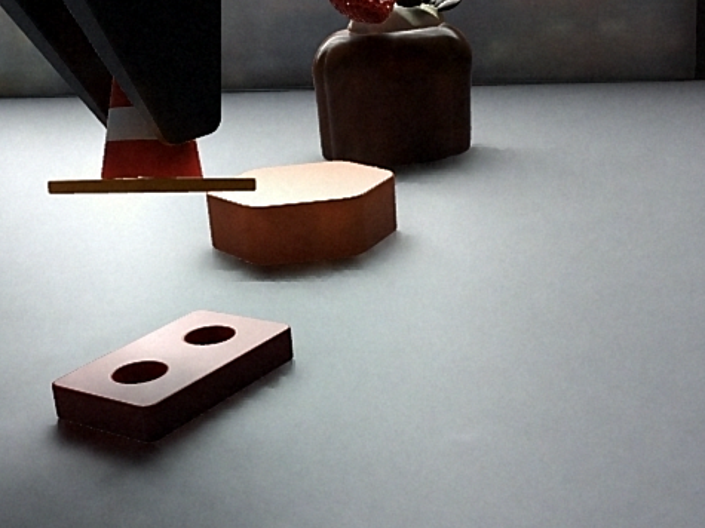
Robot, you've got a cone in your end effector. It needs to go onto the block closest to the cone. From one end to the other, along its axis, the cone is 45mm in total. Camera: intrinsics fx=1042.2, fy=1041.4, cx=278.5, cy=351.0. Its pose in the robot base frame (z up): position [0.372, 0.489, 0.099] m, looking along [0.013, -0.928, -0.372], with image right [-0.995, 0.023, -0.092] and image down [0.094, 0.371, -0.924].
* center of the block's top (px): (175, 352)
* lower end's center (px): (152, 192)
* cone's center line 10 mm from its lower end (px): (150, 138)
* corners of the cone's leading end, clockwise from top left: (45, 194), (161, 192), (259, 191), (141, 193)
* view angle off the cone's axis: 90°
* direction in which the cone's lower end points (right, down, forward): [0.01, 0.99, 0.15]

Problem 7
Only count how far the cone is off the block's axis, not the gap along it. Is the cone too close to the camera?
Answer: No.

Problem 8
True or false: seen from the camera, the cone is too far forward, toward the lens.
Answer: False

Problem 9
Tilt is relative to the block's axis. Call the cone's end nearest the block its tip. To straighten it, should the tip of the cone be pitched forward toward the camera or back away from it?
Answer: The tip should be pitched back away from the camera.

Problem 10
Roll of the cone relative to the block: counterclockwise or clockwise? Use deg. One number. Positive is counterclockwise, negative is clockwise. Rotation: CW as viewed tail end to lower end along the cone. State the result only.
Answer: -7

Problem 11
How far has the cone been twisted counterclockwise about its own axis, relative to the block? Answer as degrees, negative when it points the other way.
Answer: -7

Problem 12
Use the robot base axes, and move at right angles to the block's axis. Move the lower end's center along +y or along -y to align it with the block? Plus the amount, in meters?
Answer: 0.0070 m +y

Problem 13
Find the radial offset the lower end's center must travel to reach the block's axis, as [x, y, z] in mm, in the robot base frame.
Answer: [-0.9, 7.0, 0.0]

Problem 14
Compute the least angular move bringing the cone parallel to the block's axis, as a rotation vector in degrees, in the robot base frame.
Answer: [-13, 5, 0]

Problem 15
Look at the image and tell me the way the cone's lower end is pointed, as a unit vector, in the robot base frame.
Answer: [0.08, 0.22, -0.97]

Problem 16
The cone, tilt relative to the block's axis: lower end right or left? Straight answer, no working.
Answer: left
